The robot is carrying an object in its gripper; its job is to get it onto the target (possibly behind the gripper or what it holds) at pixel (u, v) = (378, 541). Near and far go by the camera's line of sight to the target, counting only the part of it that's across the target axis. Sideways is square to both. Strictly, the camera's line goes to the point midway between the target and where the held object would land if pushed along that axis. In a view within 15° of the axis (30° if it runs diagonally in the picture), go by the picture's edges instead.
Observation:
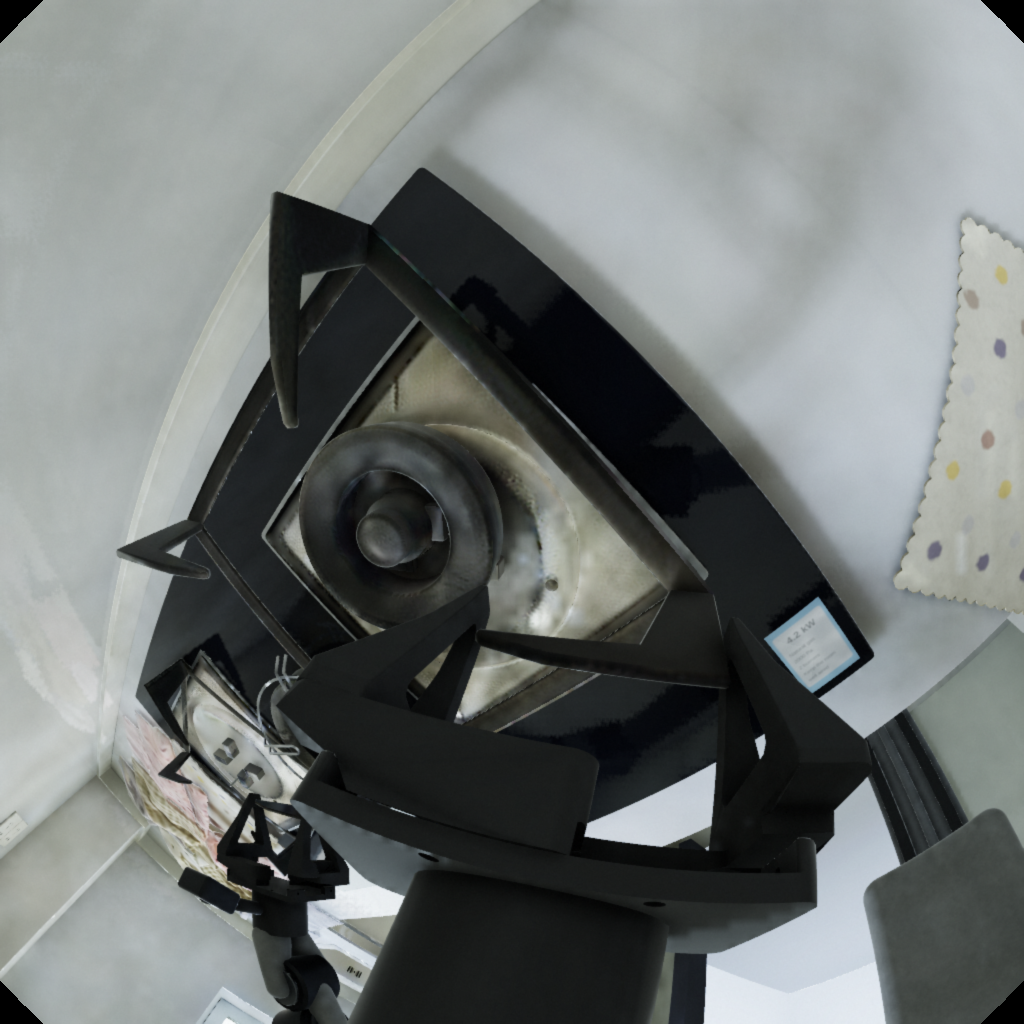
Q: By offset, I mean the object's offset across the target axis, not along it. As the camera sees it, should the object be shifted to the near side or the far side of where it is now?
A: the far side
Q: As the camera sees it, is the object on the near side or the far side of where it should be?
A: the near side
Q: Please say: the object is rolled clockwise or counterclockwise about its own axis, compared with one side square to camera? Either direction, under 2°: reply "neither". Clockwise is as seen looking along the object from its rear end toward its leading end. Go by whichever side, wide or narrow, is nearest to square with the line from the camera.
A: Counterclockwise
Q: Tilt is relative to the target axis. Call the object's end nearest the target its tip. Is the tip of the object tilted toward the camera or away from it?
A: toward
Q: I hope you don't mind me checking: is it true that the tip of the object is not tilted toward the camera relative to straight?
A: No
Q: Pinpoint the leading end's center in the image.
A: (378, 555)
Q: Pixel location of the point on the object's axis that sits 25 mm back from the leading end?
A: (349, 575)
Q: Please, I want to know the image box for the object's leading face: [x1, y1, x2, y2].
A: [186, 220, 717, 773]
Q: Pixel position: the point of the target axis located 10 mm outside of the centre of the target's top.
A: (369, 548)
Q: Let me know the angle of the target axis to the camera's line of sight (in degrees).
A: 37
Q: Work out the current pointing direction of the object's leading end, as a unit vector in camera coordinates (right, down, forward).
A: [0.28, -0.30, 0.91]
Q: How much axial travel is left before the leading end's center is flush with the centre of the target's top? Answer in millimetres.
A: 26 mm
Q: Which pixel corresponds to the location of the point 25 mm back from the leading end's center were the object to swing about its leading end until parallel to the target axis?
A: (351, 575)
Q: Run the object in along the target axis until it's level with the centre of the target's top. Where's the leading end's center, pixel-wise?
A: (401, 537)
